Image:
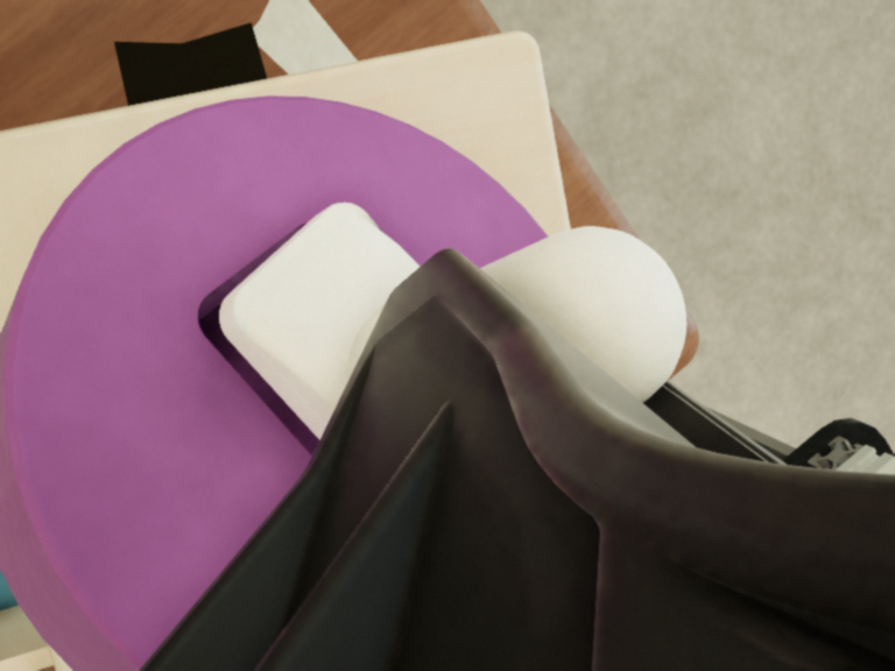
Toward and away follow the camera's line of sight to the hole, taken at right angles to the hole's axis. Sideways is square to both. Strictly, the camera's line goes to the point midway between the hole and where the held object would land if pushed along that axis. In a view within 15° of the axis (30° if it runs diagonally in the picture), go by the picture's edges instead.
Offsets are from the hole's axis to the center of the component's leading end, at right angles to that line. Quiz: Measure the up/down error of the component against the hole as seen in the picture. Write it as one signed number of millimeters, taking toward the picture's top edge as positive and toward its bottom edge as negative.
-0.9 mm

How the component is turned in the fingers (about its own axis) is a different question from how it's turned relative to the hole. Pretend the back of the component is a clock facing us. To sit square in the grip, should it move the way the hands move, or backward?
It should move backward, 22°.

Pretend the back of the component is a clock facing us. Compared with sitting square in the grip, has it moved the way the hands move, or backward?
It has moved the way the hands move, 22°.

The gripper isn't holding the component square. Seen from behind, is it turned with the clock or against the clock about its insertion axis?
It's turned with the clock.

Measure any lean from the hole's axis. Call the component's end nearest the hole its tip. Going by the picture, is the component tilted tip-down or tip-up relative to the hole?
tip-up

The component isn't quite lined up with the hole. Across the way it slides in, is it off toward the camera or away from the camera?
toward

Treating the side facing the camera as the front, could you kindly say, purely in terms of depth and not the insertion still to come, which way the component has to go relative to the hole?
Toward the back

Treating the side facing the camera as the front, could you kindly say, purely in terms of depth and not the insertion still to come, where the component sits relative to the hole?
In front of it

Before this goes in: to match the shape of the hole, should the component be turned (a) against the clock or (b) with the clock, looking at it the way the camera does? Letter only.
b

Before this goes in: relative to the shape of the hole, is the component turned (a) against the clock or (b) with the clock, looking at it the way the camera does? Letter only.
a

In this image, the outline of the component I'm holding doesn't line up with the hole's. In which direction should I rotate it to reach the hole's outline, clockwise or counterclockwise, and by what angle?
Clockwise, 4°.
